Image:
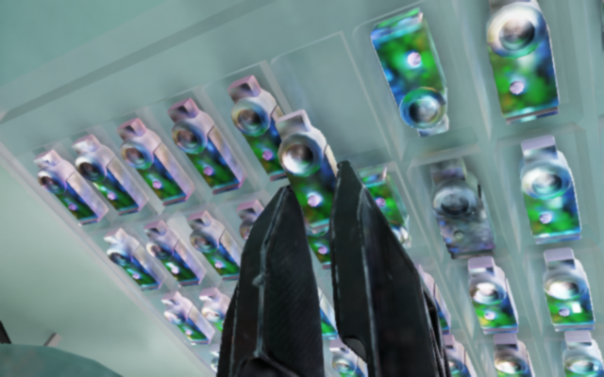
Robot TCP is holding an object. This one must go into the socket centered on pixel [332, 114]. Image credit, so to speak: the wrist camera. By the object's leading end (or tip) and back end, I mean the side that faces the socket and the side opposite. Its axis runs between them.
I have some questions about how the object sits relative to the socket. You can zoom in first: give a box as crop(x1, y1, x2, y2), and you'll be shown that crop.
crop(130, 0, 450, 320)
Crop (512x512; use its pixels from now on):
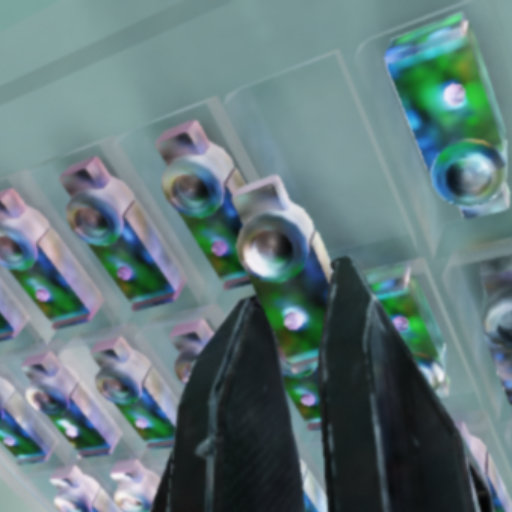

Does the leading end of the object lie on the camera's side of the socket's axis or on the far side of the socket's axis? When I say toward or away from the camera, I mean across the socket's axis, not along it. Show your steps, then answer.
Leading end at (294, 265), socket at (323, 183)
Gap along the axis ≈ 8.9 mm
Pushed straight in, it lands at (305, 237)
Its miss has a component of 56.5 px away from the camera
Scale that way ≈ 4.62 px/mm
Offset = 56.5 / 4.62 = 12.2 mm
Answer: far side

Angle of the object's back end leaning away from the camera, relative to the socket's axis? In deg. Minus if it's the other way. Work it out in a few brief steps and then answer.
If it were straight, the object would be seen about 39° from end-on
It's seen about 24° from end-on
Its back end leans 39 - 24 = 15° towards the camera, so its leading end points away from the camera
Answer: -15
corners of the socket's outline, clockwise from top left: (217, 97), (335, 53), (421, 262), (314, 286)
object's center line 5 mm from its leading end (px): (290, 276)
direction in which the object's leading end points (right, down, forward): [0.17, -0.42, 0.89]
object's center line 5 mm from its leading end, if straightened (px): (287, 282)
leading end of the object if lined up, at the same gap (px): (312, 210)
